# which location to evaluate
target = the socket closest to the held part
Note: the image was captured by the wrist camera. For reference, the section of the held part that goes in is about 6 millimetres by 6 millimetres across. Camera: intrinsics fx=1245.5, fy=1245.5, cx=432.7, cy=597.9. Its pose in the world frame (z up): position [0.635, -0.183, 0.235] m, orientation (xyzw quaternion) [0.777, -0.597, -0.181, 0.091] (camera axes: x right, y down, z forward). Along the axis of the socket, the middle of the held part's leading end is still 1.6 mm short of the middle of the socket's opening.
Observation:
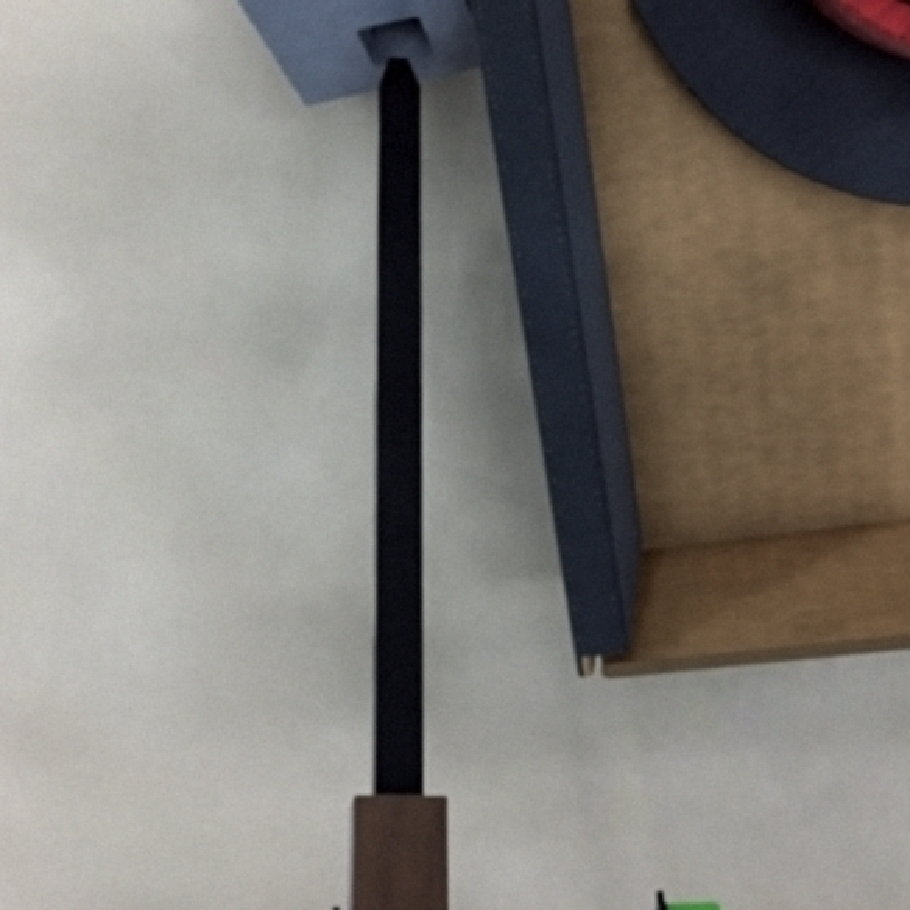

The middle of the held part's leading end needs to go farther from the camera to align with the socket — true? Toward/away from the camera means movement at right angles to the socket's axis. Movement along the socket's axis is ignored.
No

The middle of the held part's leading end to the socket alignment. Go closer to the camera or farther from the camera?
Closer

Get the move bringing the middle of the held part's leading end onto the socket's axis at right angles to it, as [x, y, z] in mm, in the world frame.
[1.3, 0.0, 2.0]

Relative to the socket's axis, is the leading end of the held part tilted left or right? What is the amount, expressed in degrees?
4° right

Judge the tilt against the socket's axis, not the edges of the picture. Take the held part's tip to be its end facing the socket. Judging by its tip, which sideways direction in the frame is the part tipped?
Right

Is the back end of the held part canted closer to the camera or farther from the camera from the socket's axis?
Closer

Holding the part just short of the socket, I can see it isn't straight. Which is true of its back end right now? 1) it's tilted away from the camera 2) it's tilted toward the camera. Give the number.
2

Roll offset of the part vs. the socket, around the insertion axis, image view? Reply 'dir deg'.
cw 21

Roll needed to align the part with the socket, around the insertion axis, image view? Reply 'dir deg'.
ccw 21

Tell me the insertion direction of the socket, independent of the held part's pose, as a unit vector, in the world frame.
[0.79, 0.35, -0.50]
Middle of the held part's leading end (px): [397, 62]
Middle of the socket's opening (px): [395, 42]
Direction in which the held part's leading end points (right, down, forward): [-0.01, -0.96, 0.28]
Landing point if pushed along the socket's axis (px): [397, 52]
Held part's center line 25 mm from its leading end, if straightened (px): [410, 223]
